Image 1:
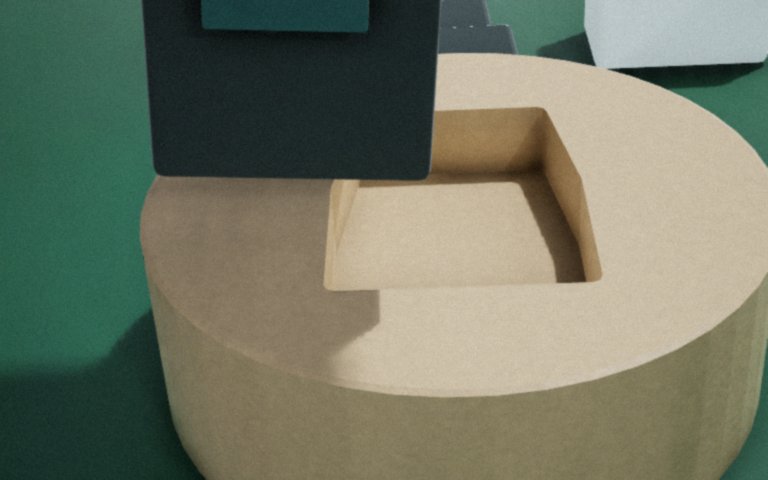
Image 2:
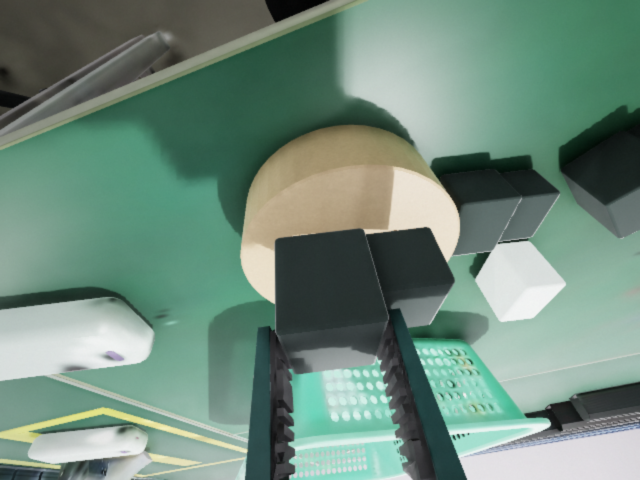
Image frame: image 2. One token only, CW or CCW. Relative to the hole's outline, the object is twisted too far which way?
CCW
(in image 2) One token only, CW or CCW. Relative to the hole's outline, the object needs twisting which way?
CW
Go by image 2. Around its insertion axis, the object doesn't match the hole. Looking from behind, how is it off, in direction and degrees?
Counter-clockwise by 2°
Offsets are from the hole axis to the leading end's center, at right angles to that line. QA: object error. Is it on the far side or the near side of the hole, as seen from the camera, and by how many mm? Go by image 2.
Near side, 29 mm
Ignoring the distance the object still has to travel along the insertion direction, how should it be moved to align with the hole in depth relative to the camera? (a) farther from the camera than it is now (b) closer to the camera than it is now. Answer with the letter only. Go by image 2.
a
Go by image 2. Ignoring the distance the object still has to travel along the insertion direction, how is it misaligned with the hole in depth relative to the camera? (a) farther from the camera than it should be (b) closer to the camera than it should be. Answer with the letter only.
b
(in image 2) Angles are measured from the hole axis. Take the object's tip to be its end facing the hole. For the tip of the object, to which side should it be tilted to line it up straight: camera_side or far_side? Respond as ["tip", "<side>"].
["tip", "far_side"]
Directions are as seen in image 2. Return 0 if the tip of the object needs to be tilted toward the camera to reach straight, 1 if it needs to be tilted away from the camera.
1
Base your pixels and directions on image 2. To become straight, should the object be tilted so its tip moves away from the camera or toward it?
It should be tilted so its tip moves away from the camera.
